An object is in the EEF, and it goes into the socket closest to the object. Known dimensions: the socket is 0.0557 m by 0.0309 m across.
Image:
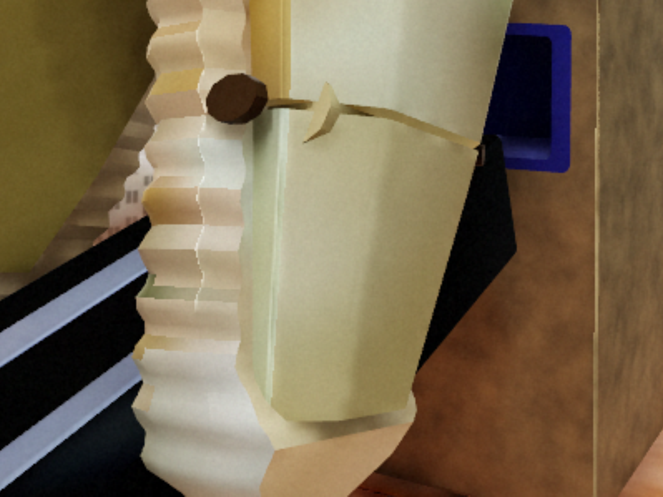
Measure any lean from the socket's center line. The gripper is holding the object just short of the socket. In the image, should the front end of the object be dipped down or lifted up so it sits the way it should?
down

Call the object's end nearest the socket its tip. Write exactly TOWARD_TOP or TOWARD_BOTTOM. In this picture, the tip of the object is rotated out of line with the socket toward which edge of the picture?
TOWARD_TOP

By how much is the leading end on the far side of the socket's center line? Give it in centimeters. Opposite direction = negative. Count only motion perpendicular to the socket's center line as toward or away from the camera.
0.46

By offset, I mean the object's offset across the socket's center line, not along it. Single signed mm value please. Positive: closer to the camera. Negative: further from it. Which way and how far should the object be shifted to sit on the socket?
4.6

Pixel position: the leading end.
(409, 184)

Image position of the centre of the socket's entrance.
(454, 93)

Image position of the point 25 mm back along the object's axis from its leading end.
(341, 239)

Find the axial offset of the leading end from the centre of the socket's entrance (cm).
1.90 cm

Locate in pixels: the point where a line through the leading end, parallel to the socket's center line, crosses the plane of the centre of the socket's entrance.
(452, 171)
